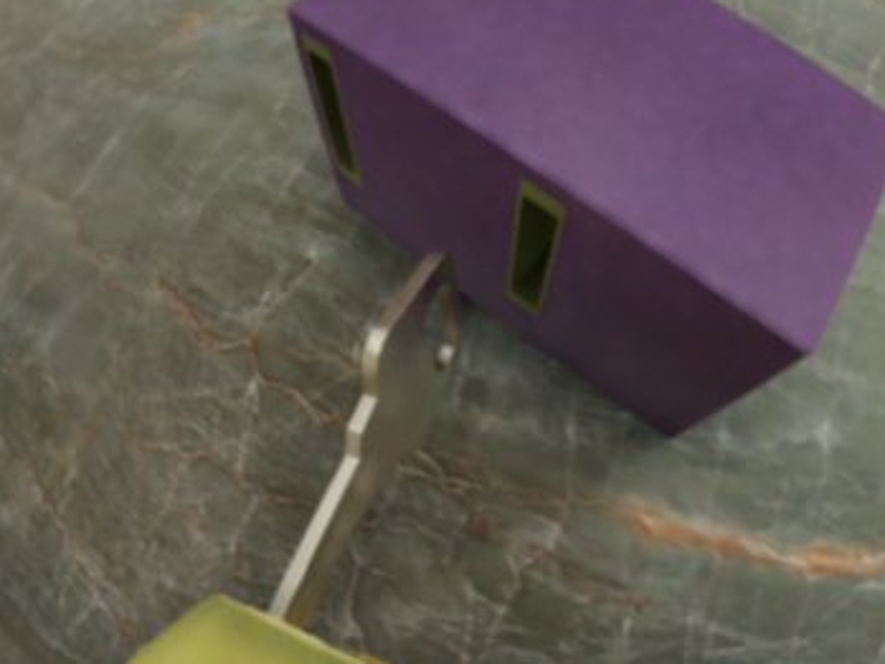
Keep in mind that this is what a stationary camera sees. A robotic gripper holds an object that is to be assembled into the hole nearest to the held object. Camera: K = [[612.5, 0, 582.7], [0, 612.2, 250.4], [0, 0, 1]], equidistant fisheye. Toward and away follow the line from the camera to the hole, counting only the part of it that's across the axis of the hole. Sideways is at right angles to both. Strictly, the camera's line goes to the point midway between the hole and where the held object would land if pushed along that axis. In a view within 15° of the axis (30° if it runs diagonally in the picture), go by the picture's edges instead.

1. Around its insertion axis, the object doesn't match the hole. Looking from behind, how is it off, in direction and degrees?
Counter-clockwise by 10.5°
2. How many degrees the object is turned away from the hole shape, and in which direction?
10.5° counterclockwise
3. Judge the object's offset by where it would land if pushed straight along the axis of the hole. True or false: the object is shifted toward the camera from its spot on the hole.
True
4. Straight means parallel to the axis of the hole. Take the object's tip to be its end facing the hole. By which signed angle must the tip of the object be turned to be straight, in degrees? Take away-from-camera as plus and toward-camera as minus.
-15.7°
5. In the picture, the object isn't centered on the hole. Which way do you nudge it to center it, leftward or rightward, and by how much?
Rightward, 5 mm
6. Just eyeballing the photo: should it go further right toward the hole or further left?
It should go further right.
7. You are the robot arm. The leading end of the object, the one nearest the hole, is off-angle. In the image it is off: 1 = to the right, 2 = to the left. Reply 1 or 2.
2
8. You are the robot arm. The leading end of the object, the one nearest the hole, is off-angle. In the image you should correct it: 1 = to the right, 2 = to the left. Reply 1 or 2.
1
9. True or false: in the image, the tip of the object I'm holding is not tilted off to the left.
False
